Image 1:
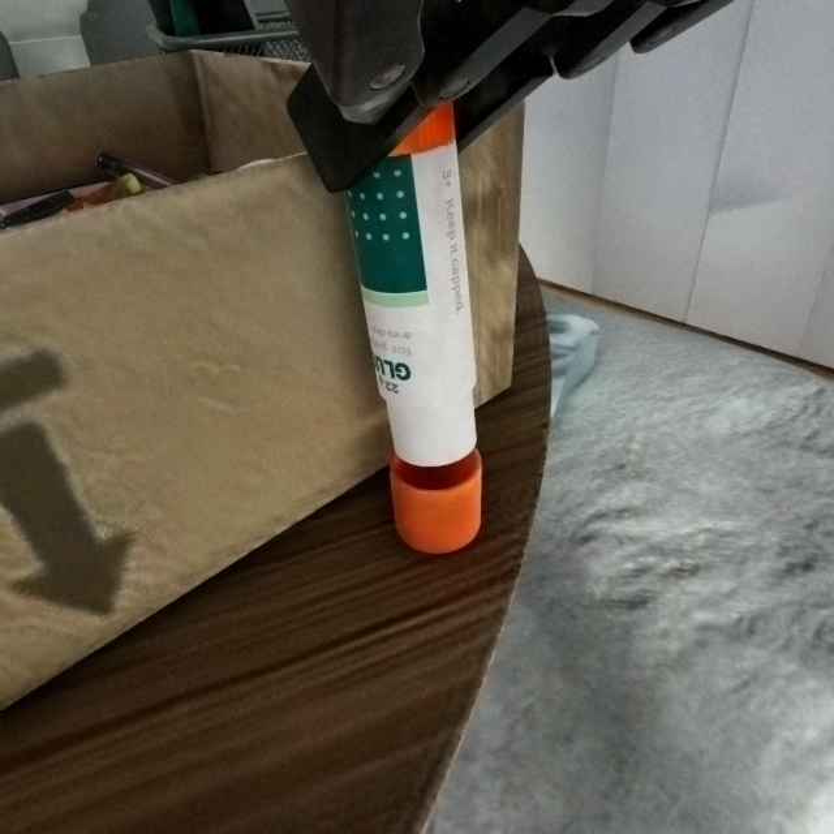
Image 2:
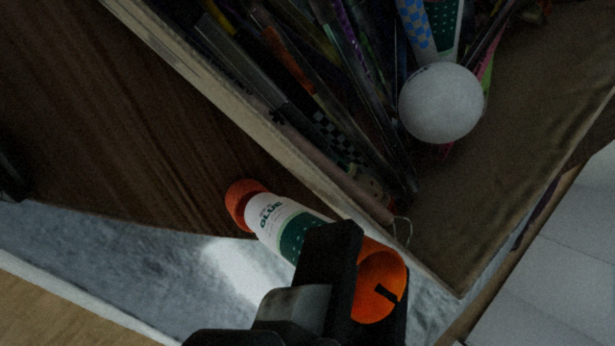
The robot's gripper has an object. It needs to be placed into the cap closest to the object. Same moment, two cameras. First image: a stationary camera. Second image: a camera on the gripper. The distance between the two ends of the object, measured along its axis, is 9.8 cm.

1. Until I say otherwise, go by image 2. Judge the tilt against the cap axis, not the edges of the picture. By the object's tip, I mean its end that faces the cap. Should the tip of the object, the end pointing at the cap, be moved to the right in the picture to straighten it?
Yes
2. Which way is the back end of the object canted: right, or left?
It's canted right.
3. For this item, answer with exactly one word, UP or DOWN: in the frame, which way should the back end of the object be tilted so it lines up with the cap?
DOWN
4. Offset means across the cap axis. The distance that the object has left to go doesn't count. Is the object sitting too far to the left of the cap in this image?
No
